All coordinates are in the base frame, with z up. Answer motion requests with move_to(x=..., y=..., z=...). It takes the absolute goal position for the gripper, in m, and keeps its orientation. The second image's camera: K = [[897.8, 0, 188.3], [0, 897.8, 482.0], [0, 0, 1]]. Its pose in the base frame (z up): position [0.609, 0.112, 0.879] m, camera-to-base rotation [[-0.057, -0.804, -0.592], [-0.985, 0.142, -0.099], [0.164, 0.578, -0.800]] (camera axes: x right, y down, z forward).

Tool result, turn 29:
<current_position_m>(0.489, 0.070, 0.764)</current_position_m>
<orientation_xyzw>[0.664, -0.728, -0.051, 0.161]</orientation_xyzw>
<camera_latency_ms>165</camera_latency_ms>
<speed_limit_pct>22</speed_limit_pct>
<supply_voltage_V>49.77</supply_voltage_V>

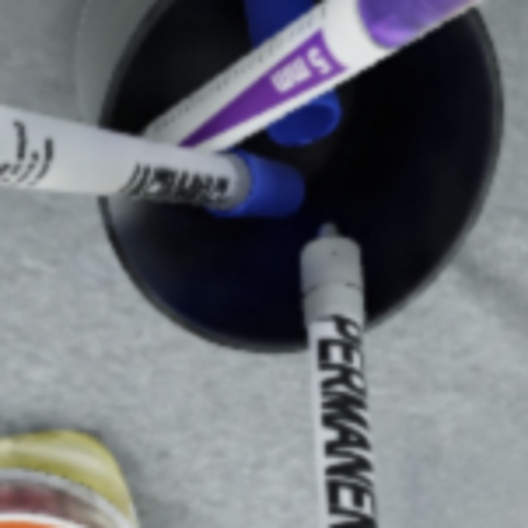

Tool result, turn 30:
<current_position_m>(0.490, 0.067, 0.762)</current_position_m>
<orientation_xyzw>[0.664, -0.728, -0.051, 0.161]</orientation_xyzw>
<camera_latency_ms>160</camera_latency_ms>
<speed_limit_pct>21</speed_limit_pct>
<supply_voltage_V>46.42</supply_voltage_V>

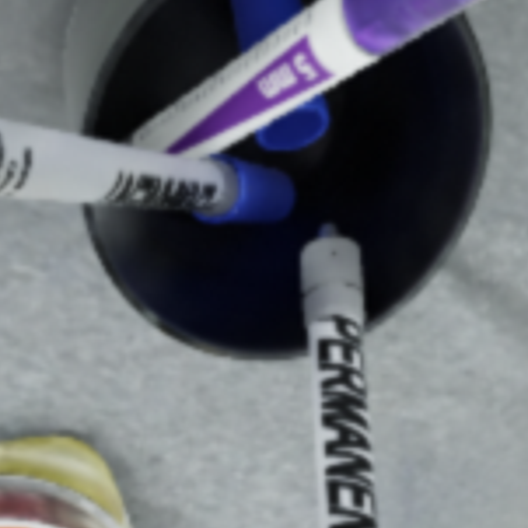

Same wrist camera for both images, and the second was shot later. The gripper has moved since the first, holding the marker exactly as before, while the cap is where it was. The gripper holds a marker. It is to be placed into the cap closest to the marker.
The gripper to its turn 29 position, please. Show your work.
Now at (0.490, 0.067, 0.762)
Move by (-0.001, 0.003, 0.002)
x: 0.490 - 0.001 = 0.489
y: 0.067 + 0.003 = 0.070
z: 0.762 + 0.002 = 0.764
Final answer: move_to(x=0.489, y=0.070, z=0.764)
